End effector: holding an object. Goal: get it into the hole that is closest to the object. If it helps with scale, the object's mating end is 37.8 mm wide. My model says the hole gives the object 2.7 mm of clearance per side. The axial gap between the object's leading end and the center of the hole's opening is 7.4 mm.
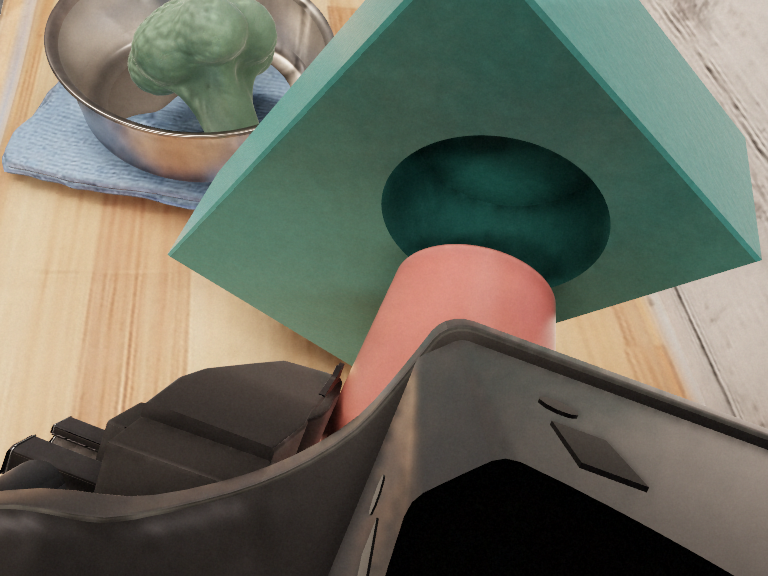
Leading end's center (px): [473, 294]
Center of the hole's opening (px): [489, 226]
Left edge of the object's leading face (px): [395, 277]
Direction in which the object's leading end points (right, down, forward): [0.27, -0.80, 0.54]
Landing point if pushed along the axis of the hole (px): [479, 266]
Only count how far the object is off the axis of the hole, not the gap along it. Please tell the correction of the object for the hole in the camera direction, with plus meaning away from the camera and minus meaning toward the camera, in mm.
-13.3 mm
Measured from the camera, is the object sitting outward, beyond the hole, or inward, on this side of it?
Outward
